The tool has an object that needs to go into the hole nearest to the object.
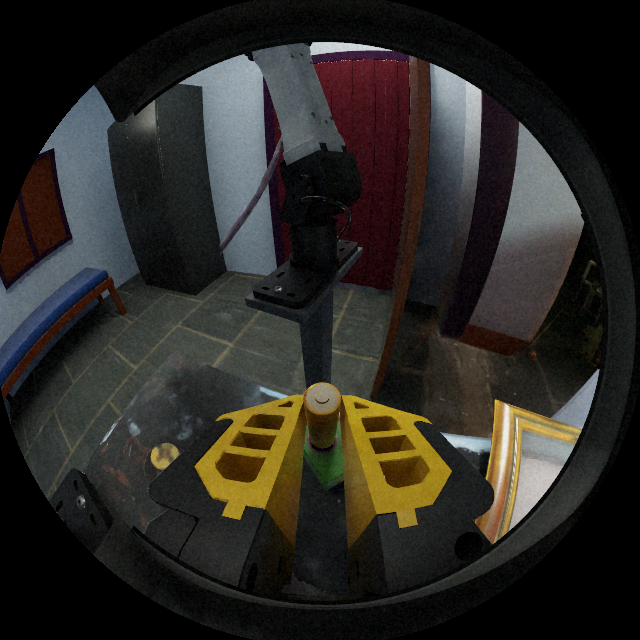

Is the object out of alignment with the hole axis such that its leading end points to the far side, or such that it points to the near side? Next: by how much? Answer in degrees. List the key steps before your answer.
If it were straight, the object would be seen about 21° from end-on
It's seen about 17° from end-on
Its back end leans 21 - 17 = 4° to the near side, so its leading end points to the far side
Answer: 4 degrees to the far side
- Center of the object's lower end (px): [322, 436]
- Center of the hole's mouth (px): [322, 439]
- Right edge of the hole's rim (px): [335, 439]
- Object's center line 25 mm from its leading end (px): [322, 420]
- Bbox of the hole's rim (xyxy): [309, 427, 335, 451]
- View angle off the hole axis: 20 degrees
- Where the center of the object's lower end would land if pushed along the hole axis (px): [322, 439]
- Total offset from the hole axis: 0.3 mm
